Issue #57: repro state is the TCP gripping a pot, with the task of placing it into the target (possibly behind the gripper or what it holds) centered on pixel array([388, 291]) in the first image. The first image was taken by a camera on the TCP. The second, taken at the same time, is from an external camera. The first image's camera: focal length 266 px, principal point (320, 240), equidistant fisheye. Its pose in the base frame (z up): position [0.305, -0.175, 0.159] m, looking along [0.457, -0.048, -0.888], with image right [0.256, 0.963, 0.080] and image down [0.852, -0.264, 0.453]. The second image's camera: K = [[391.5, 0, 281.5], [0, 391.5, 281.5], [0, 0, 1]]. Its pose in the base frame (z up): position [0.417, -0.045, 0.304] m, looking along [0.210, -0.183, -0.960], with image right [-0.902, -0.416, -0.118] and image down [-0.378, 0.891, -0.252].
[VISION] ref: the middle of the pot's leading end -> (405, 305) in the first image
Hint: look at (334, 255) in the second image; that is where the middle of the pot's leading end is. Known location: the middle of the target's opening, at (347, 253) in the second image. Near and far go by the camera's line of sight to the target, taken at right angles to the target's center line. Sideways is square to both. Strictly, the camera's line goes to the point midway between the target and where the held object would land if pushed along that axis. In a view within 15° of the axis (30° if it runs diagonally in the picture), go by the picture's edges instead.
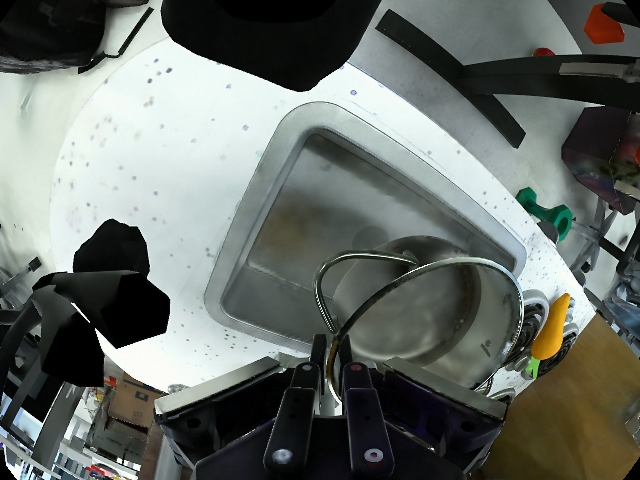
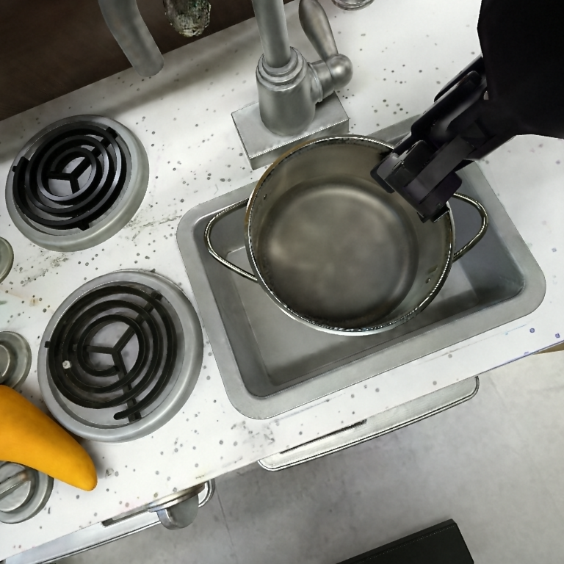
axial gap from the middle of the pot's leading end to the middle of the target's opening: 14 mm
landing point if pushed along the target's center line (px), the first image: (400, 294)
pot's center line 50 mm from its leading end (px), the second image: (346, 235)
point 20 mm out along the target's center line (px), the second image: (348, 245)

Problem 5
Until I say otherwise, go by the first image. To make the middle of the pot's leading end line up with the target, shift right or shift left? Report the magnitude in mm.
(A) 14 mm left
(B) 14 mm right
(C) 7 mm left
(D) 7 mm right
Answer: C
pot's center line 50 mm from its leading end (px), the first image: (430, 348)

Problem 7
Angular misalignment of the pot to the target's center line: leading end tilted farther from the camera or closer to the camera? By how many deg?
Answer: farther, 8°

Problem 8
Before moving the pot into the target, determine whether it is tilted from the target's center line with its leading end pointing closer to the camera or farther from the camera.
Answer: farther
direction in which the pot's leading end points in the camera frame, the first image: [-0.04, -0.32, 0.95]
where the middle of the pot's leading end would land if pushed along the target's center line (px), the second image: (334, 260)
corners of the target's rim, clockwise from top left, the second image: (187, 223), (432, 122), (533, 289), (250, 403)
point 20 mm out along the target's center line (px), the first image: (396, 307)

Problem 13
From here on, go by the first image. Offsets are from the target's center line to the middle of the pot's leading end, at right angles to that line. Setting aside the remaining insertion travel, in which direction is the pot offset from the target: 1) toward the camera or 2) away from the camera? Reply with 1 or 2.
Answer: 2

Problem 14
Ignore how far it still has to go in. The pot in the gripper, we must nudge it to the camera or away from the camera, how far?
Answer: To the camera, 9 mm.

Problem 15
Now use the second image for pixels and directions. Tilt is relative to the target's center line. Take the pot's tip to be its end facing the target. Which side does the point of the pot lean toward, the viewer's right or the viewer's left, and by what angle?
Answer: The viewer's left, 8°

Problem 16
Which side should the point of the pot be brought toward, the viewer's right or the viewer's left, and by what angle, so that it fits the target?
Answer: The viewer's right, 8°

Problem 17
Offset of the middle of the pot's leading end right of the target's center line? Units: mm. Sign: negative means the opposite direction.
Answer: -10

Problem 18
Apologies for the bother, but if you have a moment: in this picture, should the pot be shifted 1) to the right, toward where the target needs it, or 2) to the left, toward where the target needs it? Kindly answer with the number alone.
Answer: 1
